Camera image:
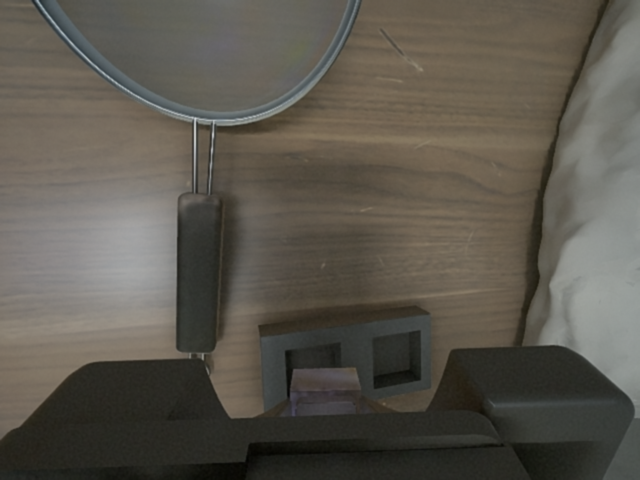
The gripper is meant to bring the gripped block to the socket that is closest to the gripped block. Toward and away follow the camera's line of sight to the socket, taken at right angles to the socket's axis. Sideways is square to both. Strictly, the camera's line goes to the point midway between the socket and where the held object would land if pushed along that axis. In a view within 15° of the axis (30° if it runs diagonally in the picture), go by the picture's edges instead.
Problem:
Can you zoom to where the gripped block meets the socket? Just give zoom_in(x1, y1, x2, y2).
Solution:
zoom_in(240, 300, 420, 480)
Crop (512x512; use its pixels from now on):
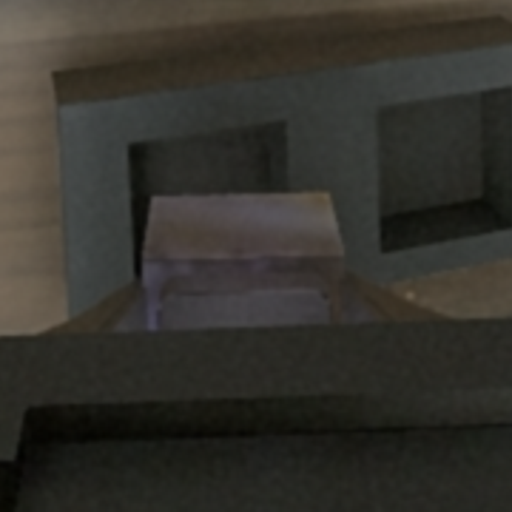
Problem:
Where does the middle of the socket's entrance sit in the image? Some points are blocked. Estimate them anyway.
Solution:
(212, 209)
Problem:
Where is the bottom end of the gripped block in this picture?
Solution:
(242, 277)
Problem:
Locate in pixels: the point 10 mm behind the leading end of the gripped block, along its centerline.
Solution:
(243, 314)
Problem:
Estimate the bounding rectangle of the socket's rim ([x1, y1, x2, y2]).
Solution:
[127, 119, 291, 302]
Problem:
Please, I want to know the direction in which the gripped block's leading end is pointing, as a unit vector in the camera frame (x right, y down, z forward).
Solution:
[-0.01, -0.10, 1.00]
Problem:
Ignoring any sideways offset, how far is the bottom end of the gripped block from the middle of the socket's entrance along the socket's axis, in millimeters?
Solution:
23.9 mm
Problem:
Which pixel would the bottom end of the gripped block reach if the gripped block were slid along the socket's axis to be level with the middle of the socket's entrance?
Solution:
(211, 211)
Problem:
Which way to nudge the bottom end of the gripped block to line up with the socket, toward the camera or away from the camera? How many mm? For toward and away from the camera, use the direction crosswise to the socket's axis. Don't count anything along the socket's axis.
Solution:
Toward, 0.3 mm
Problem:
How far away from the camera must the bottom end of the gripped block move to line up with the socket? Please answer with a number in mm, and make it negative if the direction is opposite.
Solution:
-0.3
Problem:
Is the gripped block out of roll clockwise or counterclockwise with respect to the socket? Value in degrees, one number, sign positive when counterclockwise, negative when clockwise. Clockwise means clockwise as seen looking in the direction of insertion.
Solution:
-1
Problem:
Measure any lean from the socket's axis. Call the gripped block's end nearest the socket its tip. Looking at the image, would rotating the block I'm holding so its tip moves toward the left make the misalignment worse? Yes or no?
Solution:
No
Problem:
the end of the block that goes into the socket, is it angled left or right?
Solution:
right
